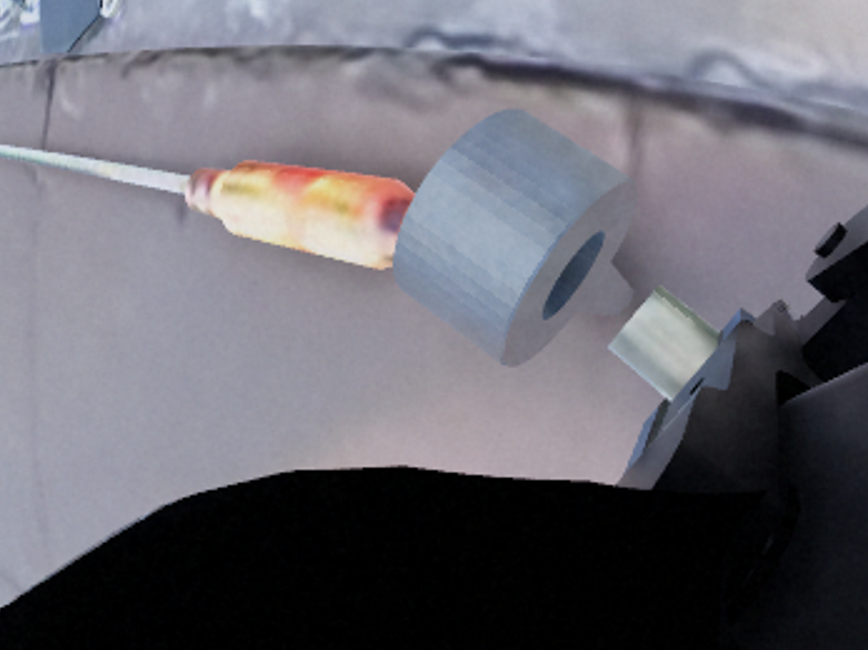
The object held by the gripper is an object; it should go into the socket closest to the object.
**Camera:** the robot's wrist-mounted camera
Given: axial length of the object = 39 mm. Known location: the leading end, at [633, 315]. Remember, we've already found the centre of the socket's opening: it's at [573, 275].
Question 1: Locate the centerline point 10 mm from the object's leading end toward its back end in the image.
[672, 348]
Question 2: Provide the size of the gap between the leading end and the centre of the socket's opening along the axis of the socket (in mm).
14.2
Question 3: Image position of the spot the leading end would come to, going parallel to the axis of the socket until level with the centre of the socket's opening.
[576, 276]
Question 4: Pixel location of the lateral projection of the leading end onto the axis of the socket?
[631, 315]
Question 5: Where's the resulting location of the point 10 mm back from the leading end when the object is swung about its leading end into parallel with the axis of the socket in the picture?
[675, 344]
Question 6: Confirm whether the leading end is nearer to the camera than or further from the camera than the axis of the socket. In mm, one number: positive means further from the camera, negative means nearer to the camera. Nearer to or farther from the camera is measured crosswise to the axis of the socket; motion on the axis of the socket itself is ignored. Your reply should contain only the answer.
+1.8
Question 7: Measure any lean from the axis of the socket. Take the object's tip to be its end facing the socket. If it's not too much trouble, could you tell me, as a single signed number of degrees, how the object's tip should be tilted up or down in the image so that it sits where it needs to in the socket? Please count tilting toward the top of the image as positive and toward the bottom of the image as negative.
-5°
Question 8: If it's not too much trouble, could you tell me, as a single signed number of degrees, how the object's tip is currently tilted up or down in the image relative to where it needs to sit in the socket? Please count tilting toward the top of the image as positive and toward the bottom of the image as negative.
+5°
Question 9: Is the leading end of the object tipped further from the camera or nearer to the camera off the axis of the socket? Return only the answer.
nearer
